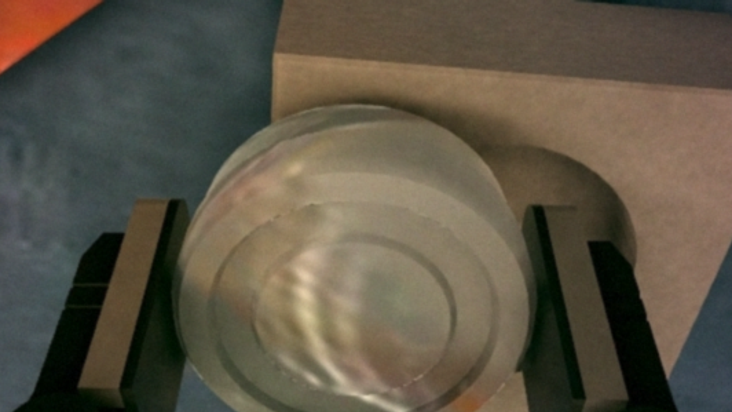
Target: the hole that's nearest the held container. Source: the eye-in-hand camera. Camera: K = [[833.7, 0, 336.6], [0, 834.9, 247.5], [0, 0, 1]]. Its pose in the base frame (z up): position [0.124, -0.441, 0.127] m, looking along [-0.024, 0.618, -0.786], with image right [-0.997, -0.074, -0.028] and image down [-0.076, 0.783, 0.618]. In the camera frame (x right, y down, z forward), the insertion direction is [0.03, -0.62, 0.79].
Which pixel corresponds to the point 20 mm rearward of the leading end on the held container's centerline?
(353, 317)
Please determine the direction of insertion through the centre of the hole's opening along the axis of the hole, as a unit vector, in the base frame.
[0.00, 0.00, -1.00]
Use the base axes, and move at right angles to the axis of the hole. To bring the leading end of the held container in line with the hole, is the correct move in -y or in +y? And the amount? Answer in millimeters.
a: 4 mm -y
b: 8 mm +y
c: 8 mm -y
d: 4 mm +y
b
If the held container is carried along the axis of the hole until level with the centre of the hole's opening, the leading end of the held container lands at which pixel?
(355, 225)
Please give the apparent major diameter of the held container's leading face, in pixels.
305 px
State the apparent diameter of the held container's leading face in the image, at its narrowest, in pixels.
255 px
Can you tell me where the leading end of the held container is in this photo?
(354, 242)
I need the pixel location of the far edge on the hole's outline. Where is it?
(482, 377)
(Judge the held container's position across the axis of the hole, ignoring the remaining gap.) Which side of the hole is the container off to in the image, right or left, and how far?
Left, 21 mm
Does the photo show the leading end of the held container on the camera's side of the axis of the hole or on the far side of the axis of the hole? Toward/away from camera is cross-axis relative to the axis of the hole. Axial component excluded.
camera's side
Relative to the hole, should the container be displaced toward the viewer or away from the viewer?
Away from the viewer
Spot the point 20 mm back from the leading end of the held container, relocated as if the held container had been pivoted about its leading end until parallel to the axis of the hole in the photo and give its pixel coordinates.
(353, 326)
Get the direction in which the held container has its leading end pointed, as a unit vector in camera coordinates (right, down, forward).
[0.03, -0.55, 0.83]
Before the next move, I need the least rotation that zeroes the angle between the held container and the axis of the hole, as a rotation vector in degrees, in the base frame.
[-5, 0, 0]
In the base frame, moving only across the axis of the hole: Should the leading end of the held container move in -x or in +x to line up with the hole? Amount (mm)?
-x, 23 mm
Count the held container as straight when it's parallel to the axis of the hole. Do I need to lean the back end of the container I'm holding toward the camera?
No.
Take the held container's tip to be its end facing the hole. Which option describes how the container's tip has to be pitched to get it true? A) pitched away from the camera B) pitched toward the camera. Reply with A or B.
B
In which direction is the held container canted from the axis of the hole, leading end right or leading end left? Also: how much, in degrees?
0°
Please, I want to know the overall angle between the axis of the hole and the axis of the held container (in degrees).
5°
